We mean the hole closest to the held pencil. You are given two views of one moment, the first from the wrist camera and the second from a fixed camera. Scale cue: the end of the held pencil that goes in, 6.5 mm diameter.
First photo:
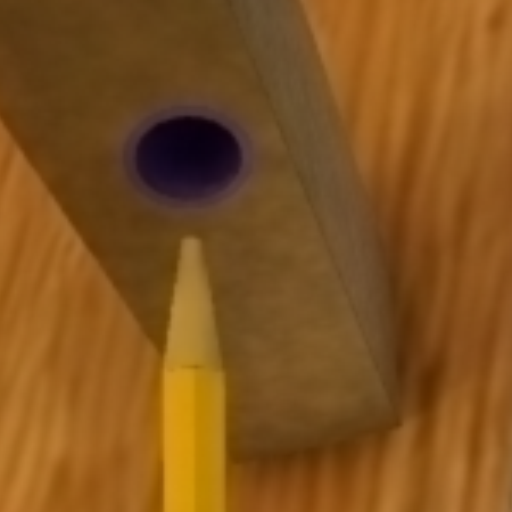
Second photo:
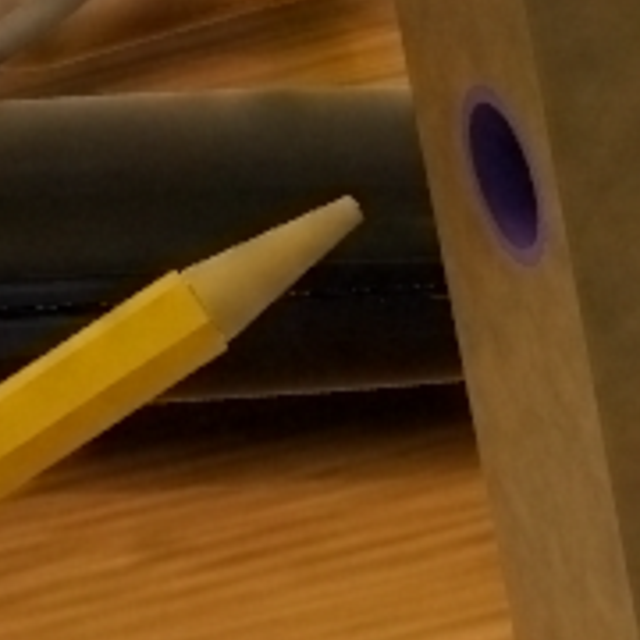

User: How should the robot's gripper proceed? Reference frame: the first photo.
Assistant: Swing the held pencil's rear end 22 deg toward the viewer, pivoting on its leading end. Then push it straight in.
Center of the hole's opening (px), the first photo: (188, 159)
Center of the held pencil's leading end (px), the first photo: (191, 240)
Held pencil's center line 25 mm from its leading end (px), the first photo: (193, 471)
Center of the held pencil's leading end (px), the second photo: (357, 206)
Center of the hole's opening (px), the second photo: (503, 176)
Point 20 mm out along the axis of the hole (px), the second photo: (274, 249)
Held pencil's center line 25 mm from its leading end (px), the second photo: (90, 381)
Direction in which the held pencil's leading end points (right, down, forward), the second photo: [0.83, -0.55, 0.04]
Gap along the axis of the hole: 12.9 mm
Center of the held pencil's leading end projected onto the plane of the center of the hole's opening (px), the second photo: (504, 159)
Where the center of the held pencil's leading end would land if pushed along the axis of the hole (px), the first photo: (189, 147)
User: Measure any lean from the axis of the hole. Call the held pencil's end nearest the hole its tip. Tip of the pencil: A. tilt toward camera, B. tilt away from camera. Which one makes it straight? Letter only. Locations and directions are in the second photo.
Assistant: B
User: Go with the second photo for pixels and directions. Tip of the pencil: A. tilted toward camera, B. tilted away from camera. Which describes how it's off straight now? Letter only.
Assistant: A
